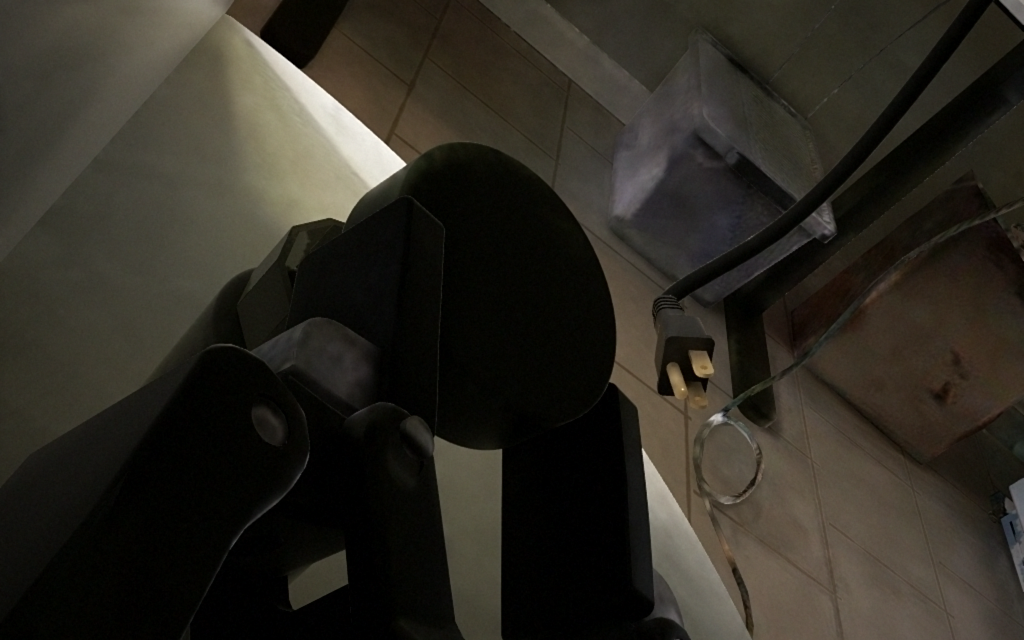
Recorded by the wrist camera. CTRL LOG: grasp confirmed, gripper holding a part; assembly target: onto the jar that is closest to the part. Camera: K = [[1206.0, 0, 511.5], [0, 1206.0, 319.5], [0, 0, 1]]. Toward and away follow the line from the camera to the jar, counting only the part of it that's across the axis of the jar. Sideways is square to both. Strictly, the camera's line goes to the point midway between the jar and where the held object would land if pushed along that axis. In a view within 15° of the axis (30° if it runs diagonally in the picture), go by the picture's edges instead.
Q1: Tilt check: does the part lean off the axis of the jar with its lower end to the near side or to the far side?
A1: Far side
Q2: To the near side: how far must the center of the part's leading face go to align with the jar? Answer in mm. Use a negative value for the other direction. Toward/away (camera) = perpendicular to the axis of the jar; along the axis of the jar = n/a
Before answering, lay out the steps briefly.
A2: Lower end at (451, 312), jar at (382, 311)
Gap along the axis ≈ 10.4 mm
Pushed straight on, it lands at (411, 353)
Its miss has a component of 9.6 px to the near side
Scale that way ≈ 3.47 px/mm
Offset = 9.6 / 3.47 = 2.8 mm
Answer: -2.8
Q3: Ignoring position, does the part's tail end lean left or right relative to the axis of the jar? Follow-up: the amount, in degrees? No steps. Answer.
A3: Right, 11°
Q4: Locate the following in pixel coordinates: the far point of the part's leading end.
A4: (517, 251)
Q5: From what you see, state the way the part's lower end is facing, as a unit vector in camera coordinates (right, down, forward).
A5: [-0.69, 0.36, 0.63]
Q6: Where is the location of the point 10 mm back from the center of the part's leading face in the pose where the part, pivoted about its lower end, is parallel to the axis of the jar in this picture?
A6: (493, 271)
